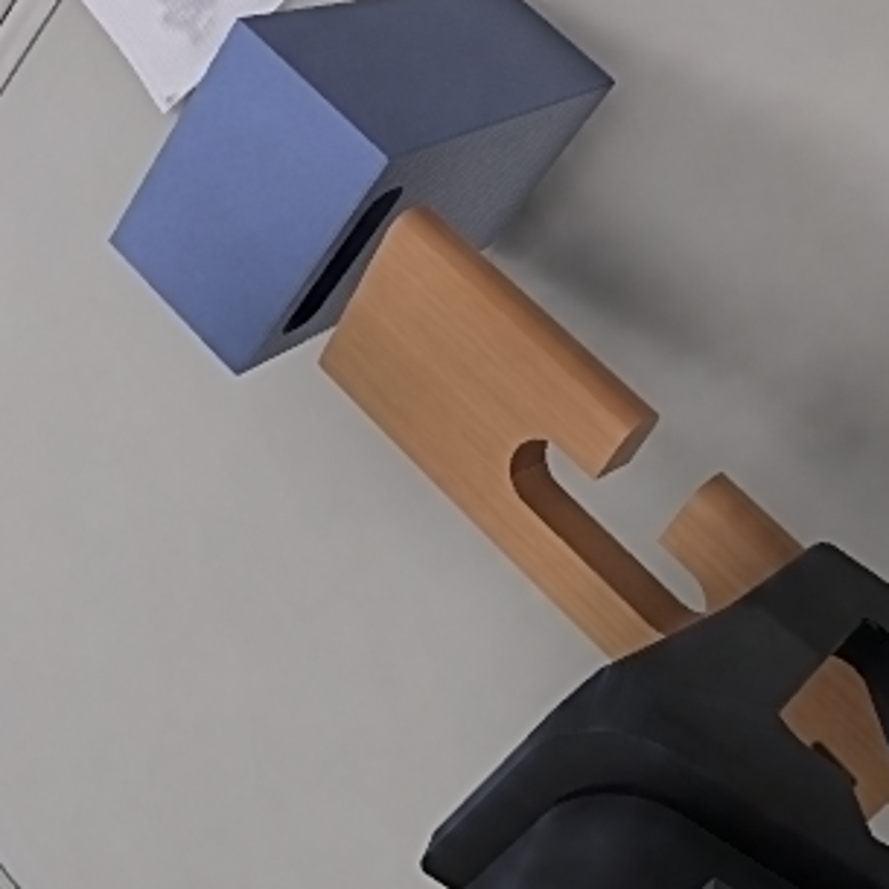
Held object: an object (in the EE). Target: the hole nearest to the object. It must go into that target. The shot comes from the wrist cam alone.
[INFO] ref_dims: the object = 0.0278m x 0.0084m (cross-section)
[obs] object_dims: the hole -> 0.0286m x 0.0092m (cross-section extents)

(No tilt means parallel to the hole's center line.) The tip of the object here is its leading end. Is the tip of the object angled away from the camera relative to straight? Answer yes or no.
yes

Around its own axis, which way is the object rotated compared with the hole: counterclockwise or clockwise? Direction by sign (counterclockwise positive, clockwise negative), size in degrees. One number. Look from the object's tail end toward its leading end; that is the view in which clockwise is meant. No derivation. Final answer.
0

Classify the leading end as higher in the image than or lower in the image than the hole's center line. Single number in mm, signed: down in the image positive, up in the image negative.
-0.5

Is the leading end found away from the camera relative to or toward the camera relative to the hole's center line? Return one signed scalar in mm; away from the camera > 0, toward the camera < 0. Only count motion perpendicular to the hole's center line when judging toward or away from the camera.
-8.2

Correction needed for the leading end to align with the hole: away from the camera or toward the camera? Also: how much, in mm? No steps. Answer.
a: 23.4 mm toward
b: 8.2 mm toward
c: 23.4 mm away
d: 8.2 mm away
d

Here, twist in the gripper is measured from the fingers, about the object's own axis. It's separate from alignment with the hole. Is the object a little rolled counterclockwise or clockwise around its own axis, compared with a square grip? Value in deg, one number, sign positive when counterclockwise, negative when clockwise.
1

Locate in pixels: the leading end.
x=374, y=289

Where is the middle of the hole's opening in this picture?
x=341, y=262

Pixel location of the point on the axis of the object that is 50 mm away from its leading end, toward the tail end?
x=645, y=549

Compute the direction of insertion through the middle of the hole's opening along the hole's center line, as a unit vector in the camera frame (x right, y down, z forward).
[-0.69, -0.68, 0.25]

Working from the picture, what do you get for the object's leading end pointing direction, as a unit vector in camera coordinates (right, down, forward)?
[-0.64, -0.61, 0.46]

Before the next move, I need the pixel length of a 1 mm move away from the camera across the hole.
1.8

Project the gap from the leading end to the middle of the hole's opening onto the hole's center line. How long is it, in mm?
7.9 mm

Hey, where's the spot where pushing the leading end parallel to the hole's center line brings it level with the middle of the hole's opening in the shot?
x=332, y=249

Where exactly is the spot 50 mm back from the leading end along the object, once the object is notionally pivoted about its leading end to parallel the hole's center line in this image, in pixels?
x=645, y=556
